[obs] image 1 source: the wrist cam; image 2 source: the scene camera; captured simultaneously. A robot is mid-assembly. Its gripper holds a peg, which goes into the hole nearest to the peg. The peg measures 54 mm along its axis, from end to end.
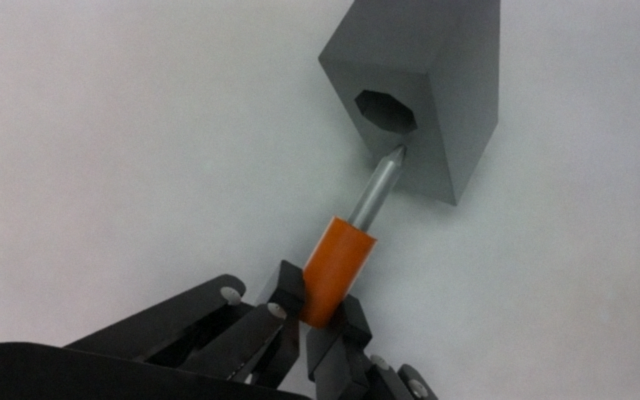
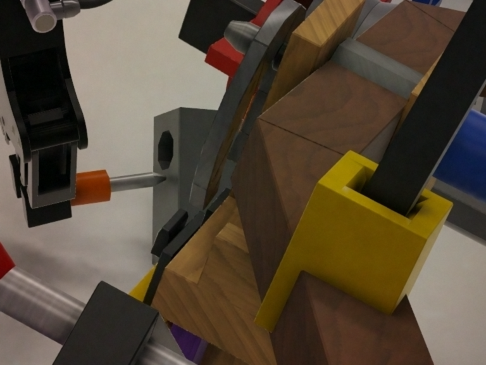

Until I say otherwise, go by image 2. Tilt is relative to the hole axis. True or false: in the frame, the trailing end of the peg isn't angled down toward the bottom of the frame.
False
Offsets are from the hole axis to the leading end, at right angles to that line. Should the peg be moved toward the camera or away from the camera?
away from the camera
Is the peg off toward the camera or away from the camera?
toward the camera
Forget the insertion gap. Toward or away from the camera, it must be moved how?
Away from the camera
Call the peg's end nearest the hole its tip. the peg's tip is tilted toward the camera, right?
yes
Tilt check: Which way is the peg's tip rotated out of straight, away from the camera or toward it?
The tip is rotated 5.0° toward the camera.
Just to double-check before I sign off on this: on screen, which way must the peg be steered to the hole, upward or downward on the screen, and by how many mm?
Upward, 11 mm
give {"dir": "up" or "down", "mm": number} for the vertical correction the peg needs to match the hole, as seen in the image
{"dir": "up", "mm": 11}
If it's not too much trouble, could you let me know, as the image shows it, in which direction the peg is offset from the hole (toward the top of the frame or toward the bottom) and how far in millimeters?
Toward the bottom of the frame, 11 mm
